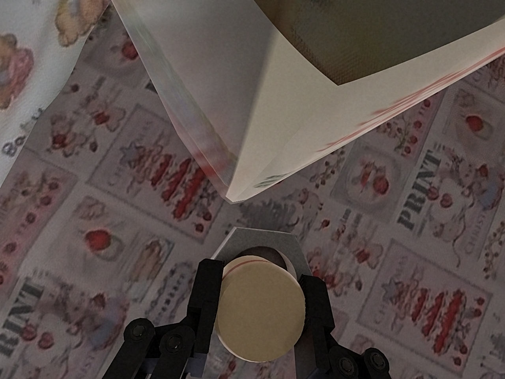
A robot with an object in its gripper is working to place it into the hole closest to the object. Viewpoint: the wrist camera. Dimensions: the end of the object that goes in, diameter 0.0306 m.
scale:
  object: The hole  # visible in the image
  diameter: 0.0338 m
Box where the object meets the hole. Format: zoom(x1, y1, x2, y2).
zoom(180, 190, 340, 350)
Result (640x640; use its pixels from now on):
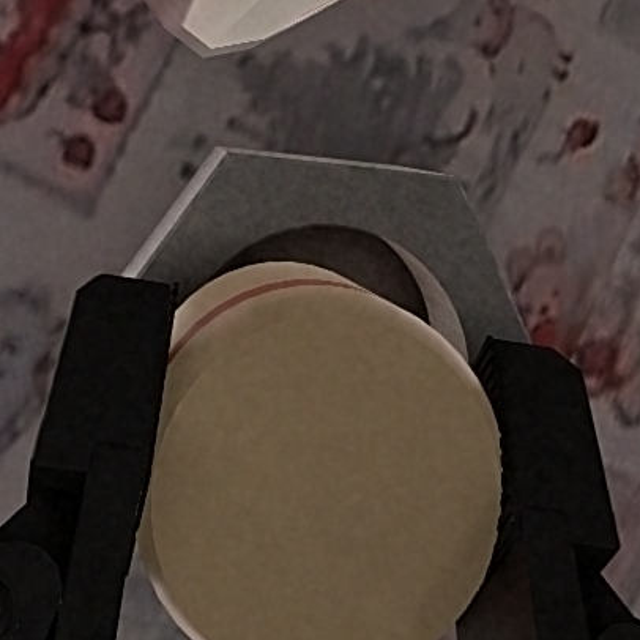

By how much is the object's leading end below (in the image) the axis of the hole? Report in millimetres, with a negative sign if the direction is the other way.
1.5

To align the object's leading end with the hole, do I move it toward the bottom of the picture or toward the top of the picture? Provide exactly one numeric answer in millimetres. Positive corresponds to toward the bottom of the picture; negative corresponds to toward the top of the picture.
-1.5

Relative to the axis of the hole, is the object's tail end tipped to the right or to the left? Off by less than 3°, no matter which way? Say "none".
none

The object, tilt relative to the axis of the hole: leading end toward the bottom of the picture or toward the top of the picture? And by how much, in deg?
1° down
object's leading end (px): (280, 404)
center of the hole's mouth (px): (323, 375)
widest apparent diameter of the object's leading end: 292 px
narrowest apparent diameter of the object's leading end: 275 px
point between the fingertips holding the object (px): (317, 342)
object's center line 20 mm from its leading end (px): (306, 457)
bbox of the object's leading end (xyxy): [139, 261, 416, 552]
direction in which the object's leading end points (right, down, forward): [-0.13, 0.13, 0.98]

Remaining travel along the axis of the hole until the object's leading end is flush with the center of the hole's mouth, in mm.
Hard to tell from nearly end-on: roughly 0 to 9 mm. A look from the side would help.
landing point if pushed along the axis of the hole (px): (274, 390)
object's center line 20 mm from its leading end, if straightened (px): (301, 461)
